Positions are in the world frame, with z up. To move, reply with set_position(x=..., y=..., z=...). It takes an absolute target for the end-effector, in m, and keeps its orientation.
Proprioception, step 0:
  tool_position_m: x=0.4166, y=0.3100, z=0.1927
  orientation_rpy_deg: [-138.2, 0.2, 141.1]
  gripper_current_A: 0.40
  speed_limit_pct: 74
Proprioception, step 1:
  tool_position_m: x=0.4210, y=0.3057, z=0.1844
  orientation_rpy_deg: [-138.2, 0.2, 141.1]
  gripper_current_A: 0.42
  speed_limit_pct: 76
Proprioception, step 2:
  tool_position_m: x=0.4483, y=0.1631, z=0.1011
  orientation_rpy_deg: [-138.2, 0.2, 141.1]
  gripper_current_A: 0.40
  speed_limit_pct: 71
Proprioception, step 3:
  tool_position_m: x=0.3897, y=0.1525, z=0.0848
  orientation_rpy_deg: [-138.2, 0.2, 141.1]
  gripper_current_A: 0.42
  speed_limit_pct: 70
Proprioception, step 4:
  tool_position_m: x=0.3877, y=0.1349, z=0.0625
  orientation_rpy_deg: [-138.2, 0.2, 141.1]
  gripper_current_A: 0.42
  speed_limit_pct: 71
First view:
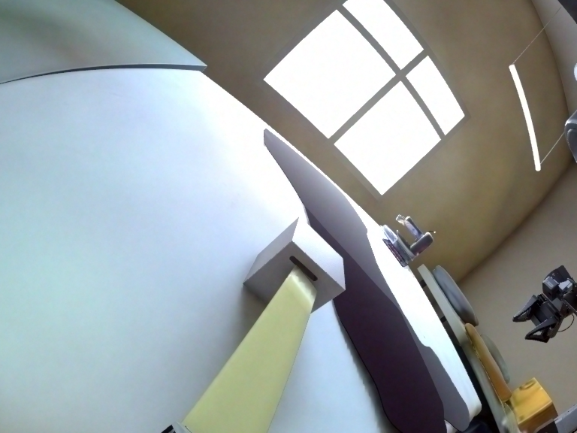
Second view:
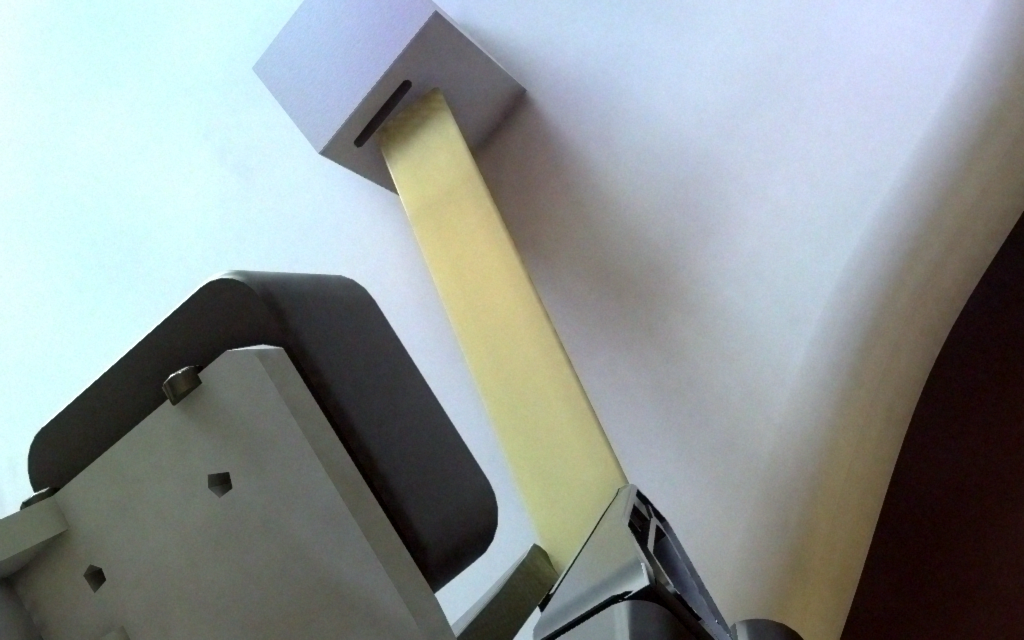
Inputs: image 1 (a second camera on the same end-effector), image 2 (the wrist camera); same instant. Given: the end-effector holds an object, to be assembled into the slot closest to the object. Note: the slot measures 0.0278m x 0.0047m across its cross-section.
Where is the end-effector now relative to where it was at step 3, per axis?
x=-0.0020, y=-0.0176, z=-0.0223
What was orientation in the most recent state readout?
[-138.2, 0.2, 141.1]
